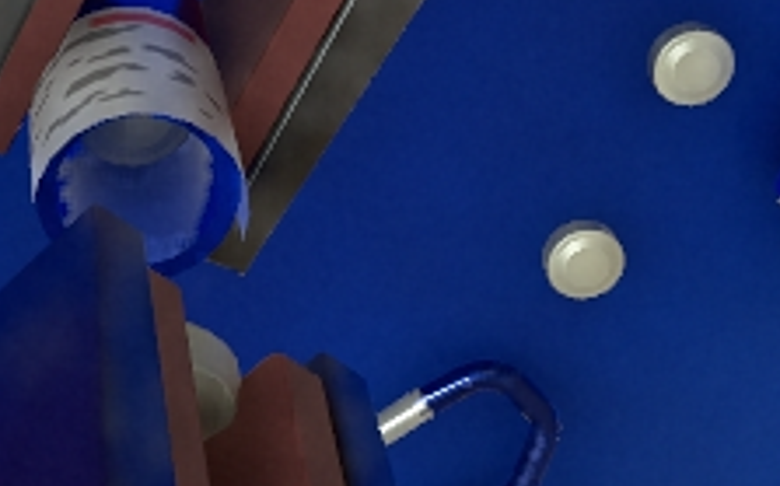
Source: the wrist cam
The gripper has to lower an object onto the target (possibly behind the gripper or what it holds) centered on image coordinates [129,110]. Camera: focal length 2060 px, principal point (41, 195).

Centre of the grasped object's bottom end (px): (159, 364)
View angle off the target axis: 22.4°
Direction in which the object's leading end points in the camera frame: [0.13, -0.74, 0.66]
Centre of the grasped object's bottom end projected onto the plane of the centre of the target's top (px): (133, 139)
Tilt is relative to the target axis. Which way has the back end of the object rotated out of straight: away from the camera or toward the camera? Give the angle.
Away from the camera, 22.8°
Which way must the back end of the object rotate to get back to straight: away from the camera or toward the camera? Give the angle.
Toward the camera, 22.8°
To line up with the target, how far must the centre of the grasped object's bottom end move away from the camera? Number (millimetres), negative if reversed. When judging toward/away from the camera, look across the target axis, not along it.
-2
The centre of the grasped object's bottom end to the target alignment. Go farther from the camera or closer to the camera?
Closer
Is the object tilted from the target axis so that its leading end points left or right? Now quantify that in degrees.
10.6° right
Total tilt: 25.0°
